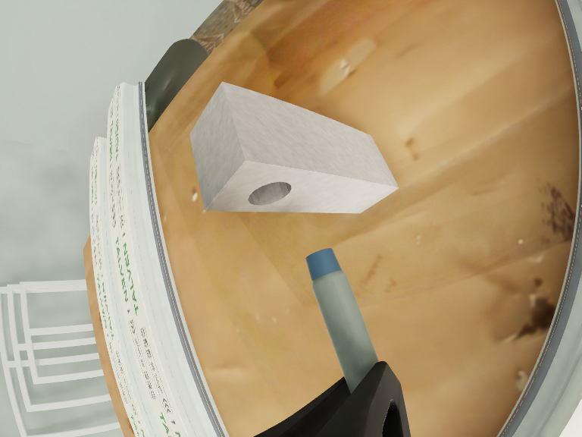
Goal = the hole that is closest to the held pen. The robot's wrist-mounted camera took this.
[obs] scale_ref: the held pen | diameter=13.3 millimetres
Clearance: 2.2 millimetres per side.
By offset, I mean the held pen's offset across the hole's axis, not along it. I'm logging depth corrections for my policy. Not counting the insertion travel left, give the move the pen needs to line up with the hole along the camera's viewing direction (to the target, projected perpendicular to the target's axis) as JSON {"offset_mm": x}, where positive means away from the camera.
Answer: {"offset_mm": -2}
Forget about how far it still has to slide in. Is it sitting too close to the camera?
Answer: No
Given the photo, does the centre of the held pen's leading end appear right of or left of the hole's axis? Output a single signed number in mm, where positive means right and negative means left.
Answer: 10
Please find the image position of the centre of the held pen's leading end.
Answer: (318, 254)
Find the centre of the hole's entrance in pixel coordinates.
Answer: (270, 194)
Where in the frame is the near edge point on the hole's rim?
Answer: (265, 184)
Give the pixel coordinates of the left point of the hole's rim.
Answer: (248, 202)
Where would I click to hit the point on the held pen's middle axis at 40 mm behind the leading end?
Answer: (356, 355)
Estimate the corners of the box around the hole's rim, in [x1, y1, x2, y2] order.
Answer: [248, 181, 291, 205]
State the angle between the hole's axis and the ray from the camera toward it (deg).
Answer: 64.5°
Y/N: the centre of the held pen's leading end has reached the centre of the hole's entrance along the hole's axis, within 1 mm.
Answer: No
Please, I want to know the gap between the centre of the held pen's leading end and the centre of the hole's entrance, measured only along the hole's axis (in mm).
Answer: 29 mm
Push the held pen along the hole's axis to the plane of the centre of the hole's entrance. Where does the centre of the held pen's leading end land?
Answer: (293, 187)
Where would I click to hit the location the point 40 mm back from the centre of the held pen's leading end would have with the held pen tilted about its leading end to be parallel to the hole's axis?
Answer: (355, 355)
